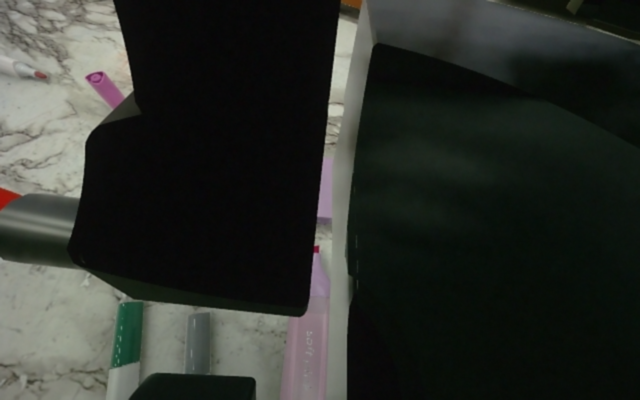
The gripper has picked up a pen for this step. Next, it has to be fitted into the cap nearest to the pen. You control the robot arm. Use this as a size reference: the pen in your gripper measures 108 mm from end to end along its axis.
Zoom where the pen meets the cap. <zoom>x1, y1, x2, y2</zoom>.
<zoom>250, 190, 360, 300</zoom>
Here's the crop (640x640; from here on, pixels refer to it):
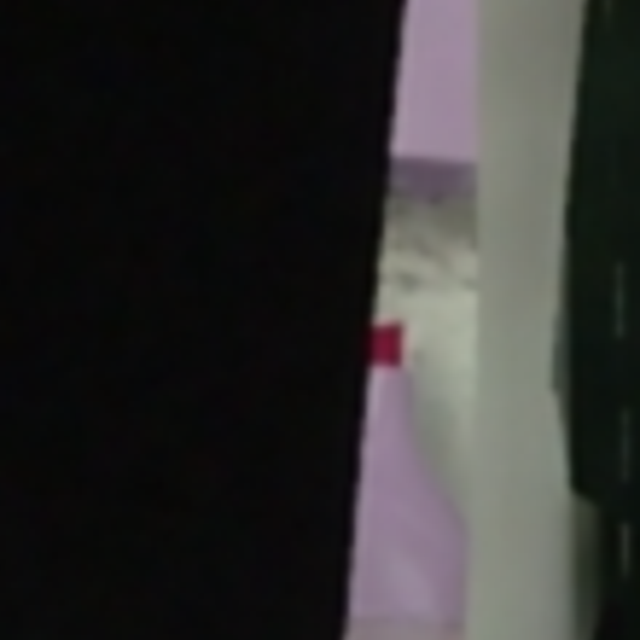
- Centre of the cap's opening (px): (432, 176)
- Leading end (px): (386, 319)
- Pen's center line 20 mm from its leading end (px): (372, 506)
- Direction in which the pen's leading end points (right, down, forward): [0.07, -0.91, 0.40]
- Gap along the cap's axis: 16 mm
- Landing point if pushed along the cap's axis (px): (396, 179)
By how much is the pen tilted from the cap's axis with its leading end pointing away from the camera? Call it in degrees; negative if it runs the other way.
3
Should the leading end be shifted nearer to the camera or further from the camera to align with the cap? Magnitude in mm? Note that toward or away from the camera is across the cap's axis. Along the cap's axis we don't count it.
Hard to tell from this view: probably between 8 mm nearer and 3 mm further. A closer look or another angle would help.
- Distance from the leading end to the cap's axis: 5 mm
